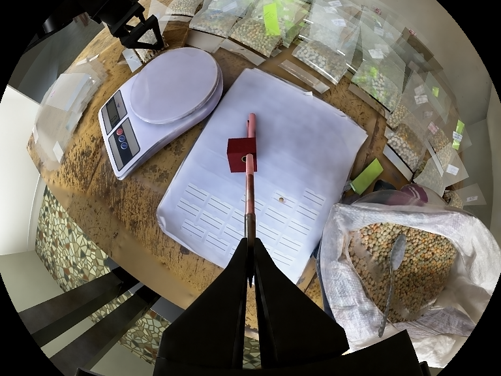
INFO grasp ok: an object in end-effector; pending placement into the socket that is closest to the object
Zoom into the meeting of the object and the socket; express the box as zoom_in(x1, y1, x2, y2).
zoom_in(210, 100, 310, 200)
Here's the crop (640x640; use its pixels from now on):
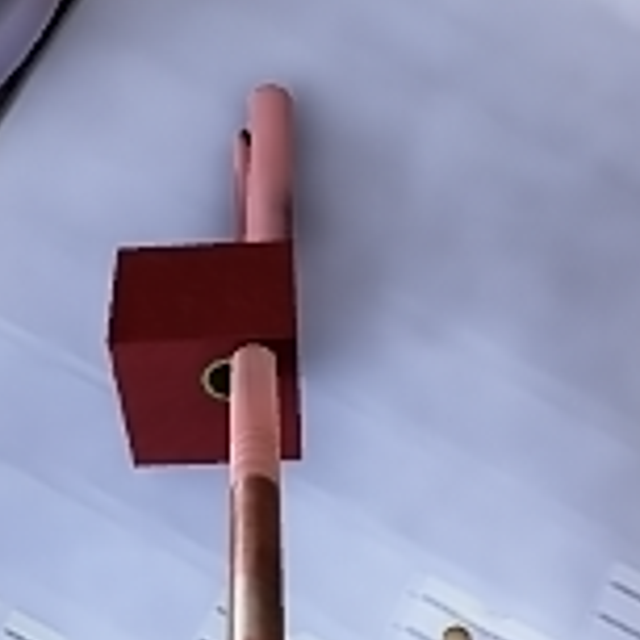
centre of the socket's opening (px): (233, 379)
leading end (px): (254, 358)
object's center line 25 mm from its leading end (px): (254, 463)
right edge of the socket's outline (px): (258, 380)
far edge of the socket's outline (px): (233, 397)
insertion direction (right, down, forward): [0.00, -0.83, 0.55]
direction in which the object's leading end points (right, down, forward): [-0.01, -0.71, 0.70]
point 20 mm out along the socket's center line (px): (231, 478)
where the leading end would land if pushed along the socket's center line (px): (254, 352)
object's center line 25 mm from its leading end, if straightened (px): (254, 486)

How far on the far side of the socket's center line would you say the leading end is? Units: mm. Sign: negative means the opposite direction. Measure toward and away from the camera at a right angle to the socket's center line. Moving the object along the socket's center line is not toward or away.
-6.4

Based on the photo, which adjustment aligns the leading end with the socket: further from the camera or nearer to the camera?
further

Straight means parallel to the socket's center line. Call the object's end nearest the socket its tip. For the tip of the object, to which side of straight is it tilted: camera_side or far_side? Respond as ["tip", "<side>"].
["tip", "far_side"]

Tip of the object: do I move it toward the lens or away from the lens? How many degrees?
Toward the lens, 10.7°
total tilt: 10.7 deg
